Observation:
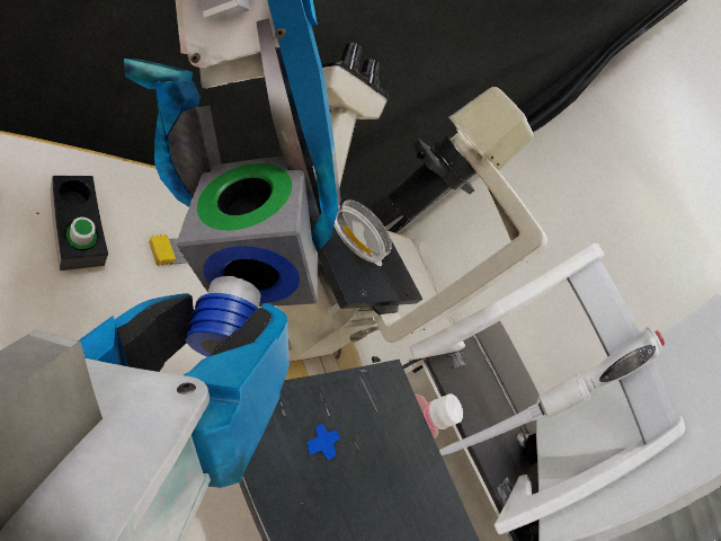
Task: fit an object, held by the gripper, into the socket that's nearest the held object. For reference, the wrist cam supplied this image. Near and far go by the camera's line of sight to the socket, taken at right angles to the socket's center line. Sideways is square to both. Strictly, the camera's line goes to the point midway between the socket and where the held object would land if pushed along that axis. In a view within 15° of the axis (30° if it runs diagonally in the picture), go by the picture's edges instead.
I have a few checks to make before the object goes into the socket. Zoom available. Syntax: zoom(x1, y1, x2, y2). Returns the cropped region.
zoom(150, 230, 300, 380)
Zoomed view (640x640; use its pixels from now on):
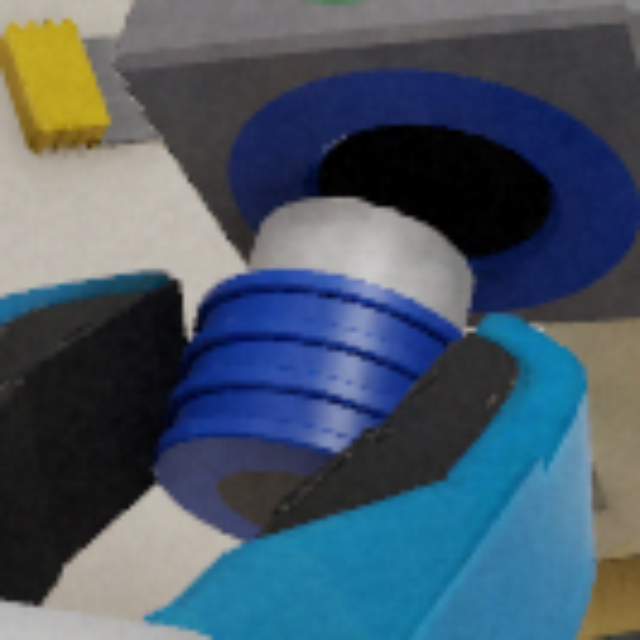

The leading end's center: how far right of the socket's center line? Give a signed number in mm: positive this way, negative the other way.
-8.1

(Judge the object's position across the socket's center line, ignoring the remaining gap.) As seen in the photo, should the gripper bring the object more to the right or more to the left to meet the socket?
It should bring it more to the right.

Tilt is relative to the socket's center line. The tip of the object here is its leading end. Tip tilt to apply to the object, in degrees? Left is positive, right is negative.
+5°

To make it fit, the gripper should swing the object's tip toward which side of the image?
Left

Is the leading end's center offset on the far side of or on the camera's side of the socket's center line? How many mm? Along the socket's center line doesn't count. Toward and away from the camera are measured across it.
Far side, 11.4 mm

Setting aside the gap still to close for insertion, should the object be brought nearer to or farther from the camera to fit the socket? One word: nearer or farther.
nearer

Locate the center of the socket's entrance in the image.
(431, 204)

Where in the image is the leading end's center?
(366, 259)

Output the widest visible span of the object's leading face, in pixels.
221 px

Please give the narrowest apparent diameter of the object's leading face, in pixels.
113 px

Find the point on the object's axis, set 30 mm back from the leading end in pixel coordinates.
(319, 448)

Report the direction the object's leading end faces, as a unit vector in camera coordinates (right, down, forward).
[0.02, -0.80, 0.60]

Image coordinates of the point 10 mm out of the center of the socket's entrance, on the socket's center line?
(423, 266)

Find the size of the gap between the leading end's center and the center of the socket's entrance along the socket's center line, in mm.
3.3 mm

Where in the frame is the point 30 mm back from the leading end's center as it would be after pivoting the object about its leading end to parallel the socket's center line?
(339, 451)

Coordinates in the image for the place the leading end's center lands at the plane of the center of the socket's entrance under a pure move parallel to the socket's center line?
(369, 240)
